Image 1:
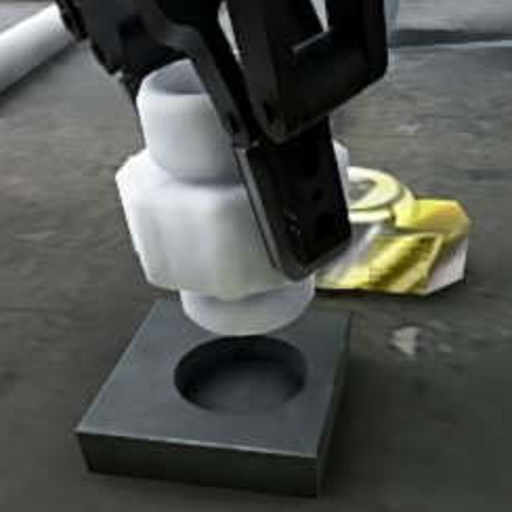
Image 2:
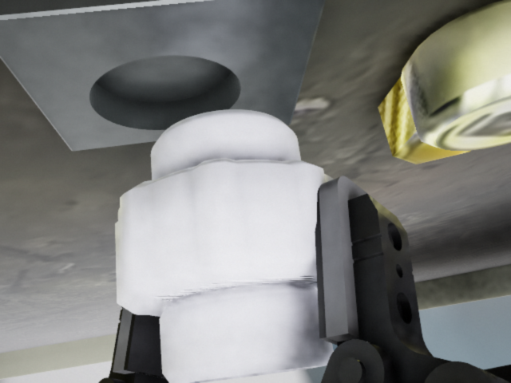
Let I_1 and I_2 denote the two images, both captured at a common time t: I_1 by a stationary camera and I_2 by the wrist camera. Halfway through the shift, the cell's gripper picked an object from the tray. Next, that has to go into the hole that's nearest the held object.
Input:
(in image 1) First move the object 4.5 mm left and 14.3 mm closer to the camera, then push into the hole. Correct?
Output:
No. Tilt the object's tail end 4 degrees right, pivoting on its leading end. Then make that move, and push it straight in.
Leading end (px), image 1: (249, 301)
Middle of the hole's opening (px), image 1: (241, 371)
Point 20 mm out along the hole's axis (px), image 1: (236, 316)
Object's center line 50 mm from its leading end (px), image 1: (225, 136)
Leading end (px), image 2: (224, 143)
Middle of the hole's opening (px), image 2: (167, 97)
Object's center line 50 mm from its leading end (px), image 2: (243, 314)
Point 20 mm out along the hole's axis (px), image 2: (174, 158)
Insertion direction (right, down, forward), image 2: [-0.16, -0.94, 0.29]
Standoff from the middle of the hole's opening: 17.0 mm
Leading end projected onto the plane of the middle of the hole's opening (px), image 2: (216, 92)
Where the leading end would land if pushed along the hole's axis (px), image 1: (252, 346)
